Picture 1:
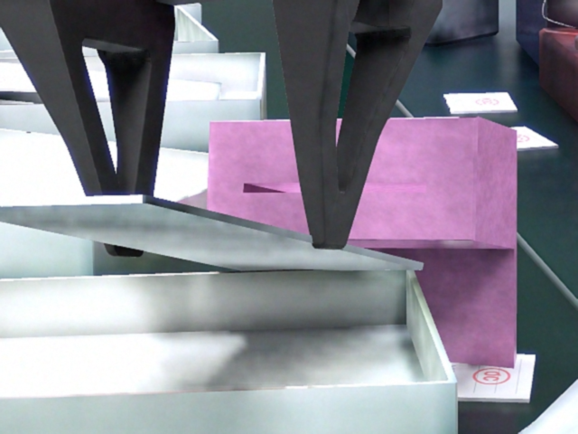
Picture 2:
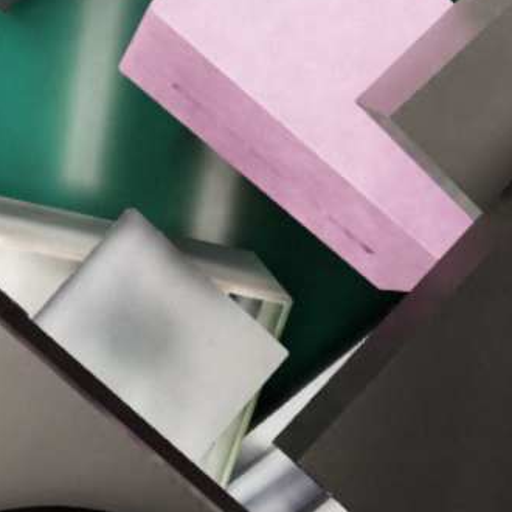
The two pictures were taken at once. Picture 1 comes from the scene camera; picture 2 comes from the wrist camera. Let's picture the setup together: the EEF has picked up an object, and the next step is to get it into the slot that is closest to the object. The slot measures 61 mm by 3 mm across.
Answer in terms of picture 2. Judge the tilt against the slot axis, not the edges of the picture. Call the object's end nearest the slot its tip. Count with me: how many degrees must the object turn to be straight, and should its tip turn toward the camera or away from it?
3 degrees, toward the camera.

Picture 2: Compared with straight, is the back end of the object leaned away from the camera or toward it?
Toward the camera

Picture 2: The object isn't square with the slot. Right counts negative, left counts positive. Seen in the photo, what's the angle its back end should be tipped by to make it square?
-4°

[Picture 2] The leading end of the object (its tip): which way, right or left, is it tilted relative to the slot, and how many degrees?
Right, 4°

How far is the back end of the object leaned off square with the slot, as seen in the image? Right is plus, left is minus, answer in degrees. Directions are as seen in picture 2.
-4°

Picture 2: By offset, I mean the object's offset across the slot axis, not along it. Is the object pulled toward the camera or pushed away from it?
pushed

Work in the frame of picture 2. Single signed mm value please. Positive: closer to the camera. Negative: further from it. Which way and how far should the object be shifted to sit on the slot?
28
